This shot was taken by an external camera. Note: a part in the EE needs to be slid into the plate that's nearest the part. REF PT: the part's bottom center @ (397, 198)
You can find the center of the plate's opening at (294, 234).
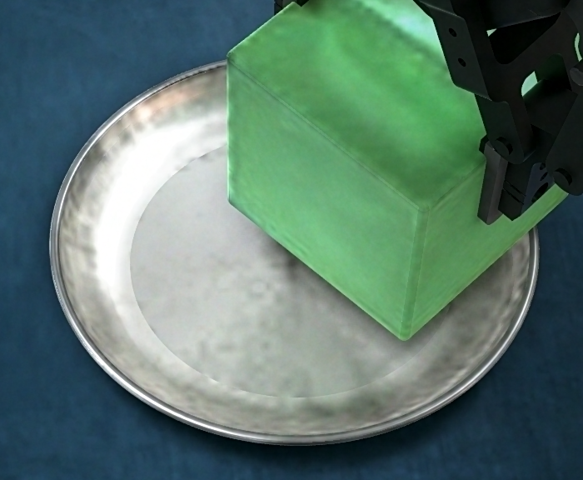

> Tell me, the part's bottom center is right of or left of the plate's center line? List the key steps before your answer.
Bottom at (397, 198), plate at (294, 234)
Gap along the axis ≈ 7.0 mm
Pushed straight in, it lands at (396, 213)
Its miss has a component of 100.4 px right
Scale that way ≈ 3.52 px/mm
Offset = 100.4 / 3.52 = 28.5 mm
So: right

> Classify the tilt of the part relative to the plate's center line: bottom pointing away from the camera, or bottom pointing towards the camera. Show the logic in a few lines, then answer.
Bottom at (397, 198)
50 mm back along its center line: (410, 102)
If it were straight, that would be at (408, 82)
The difference has a component of 18.9 px towards the camera
At about 2.87 px/mm, that's 18.9 / 2.87 = 6.6 mm
Its top leans asin(6.6 / 50) = 8° that way, so its bottom points away from the camera
So: away

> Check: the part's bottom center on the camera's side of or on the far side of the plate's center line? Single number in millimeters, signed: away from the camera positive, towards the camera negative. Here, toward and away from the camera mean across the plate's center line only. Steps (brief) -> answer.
Bottom at (397, 198), plate at (294, 234)
Gap along the axis ≈ 7.0 mm
Pushed straight in, it lands at (396, 213)
Its miss has a component of 26.8 px away from the camera
Scale that way ≈ 2.79 px/mm
Offset = 26.8 / 2.79 = 9.6 mm
So: 9.6

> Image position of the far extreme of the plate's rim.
(309, 58)

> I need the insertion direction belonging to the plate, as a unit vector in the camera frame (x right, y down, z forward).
[-0.01, 0.60, 0.80]

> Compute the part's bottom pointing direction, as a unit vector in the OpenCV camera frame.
[-0.02, 0.49, 0.87]

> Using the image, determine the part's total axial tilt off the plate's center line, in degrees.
8

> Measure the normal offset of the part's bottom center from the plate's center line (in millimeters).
30.1
